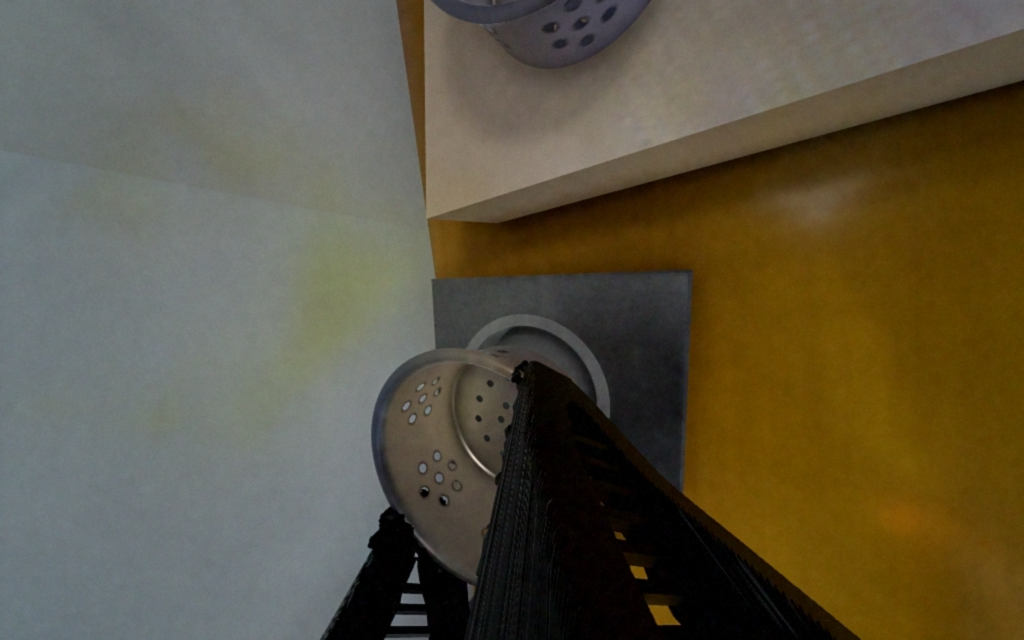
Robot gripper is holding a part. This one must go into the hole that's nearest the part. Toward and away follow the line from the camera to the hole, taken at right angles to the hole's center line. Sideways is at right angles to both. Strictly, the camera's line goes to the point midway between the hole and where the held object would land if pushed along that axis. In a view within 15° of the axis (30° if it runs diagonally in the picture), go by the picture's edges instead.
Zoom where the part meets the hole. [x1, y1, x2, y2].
[420, 270, 720, 570]
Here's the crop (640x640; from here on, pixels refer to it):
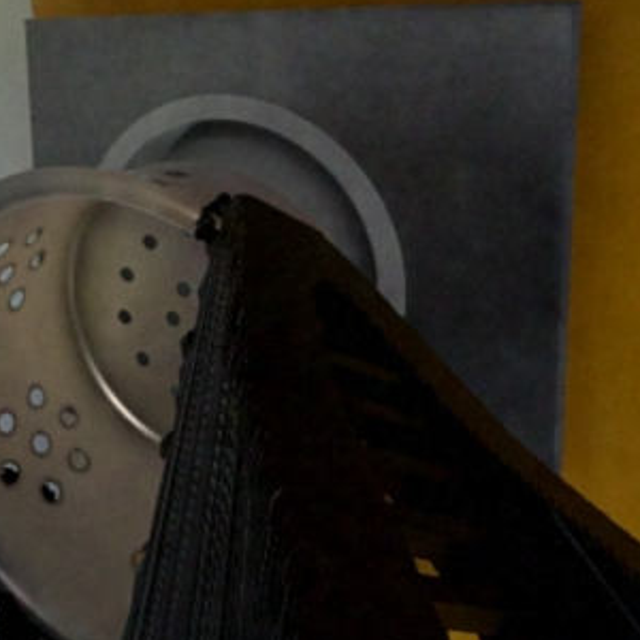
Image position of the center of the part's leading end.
[206, 318]
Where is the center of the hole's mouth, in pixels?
[225, 267]
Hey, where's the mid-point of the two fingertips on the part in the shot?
[116, 368]
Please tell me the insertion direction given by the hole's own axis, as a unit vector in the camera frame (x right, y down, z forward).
[0.45, -0.12, 0.89]
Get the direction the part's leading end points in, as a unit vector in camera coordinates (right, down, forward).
[0.41, -0.17, 0.90]
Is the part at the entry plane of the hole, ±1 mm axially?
no
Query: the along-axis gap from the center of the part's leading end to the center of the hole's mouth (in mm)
28.5 mm
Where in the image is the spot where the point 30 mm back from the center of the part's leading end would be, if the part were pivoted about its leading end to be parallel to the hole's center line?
[113, 404]
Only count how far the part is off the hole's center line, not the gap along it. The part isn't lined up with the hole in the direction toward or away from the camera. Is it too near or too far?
Too near
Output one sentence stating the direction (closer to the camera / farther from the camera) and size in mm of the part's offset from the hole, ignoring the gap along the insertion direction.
The part is 7.5 mm closer to the camera.
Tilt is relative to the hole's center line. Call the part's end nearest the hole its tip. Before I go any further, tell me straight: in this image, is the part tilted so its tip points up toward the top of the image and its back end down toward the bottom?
Yes
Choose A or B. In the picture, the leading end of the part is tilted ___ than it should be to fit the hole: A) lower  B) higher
B
